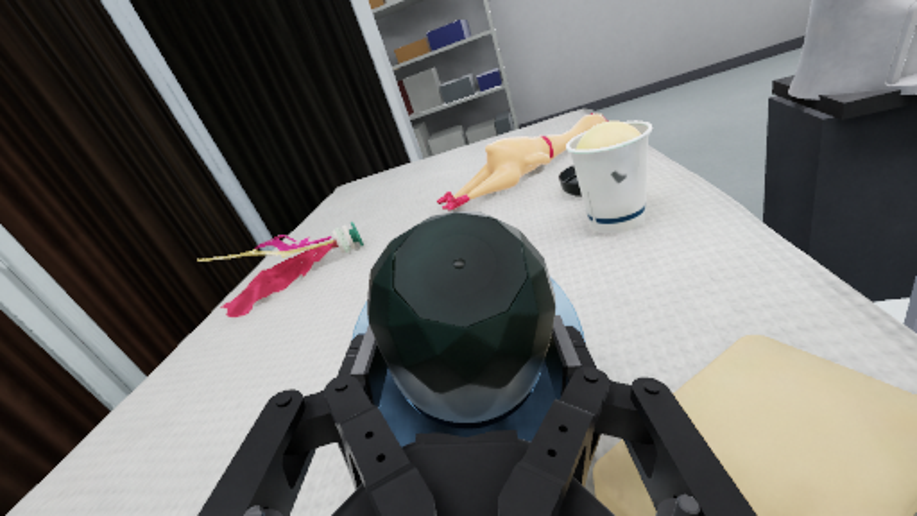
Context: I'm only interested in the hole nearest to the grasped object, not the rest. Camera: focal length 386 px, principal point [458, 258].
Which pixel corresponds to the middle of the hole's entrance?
[466, 345]
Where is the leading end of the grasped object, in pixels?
[465, 338]
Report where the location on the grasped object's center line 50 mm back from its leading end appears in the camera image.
[460, 287]
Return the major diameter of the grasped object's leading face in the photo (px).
159 px
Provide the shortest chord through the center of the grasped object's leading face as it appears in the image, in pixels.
151 px
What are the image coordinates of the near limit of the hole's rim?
[476, 428]
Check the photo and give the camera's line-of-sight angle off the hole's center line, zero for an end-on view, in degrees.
15.1 degrees
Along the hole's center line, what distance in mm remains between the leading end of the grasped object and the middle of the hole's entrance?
Unclear at this size: probably 0 to 19 mm. A closer look would help.
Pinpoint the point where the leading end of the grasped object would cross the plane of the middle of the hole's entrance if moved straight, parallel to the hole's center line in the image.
[466, 343]
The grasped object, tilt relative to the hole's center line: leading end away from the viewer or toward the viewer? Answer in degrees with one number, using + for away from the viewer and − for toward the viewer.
-5.9
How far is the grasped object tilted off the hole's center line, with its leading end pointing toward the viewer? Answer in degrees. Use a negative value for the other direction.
5.9
